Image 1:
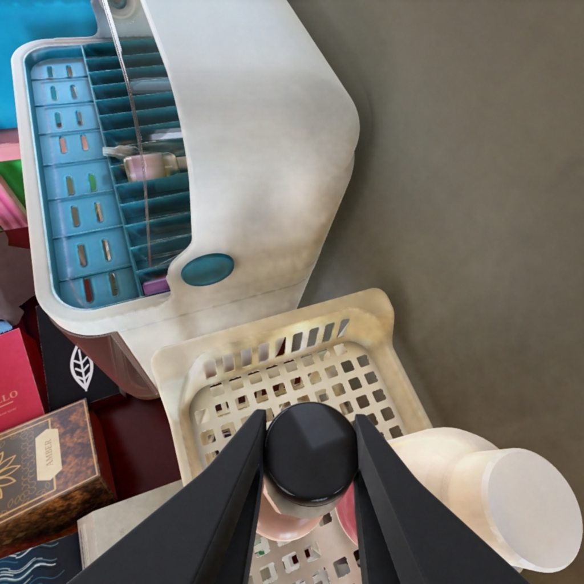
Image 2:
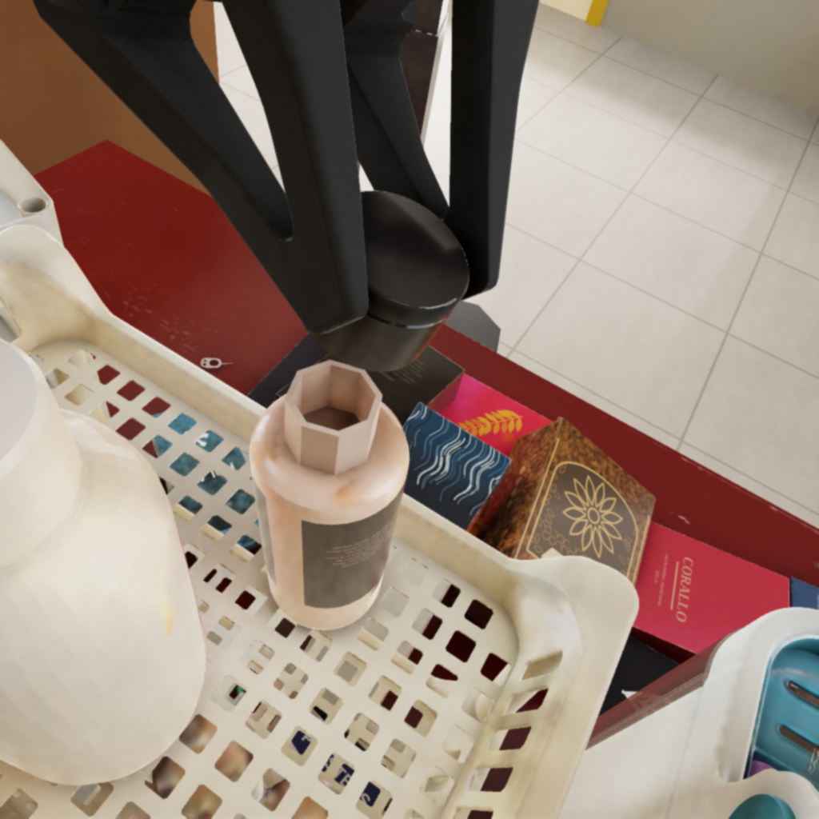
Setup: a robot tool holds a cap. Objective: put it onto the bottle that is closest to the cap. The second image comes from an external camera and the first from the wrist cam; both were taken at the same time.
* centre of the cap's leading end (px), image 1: (306, 469)
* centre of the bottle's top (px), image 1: (296, 483)
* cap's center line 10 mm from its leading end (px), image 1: (307, 458)
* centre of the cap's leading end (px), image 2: (363, 312)
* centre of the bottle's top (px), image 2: (334, 396)
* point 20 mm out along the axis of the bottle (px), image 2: (340, 334)
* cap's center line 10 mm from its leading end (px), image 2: (384, 278)
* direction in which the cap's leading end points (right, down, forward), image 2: [-0.42, 0.49, 0.77]
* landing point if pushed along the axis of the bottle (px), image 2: (351, 405)
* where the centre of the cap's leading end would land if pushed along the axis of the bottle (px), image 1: (291, 472)

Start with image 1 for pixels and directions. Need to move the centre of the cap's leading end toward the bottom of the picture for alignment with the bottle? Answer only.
yes

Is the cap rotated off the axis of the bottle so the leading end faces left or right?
right

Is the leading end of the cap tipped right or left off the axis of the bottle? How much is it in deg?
right, 9.5°

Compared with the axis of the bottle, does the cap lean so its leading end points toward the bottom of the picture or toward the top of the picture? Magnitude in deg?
down, 13.5°

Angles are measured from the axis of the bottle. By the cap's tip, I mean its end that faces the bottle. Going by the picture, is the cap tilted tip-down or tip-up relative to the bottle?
tip-down

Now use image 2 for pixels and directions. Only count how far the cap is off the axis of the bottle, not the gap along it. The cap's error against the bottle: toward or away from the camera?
Toward

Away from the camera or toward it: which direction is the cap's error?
Toward the camera.
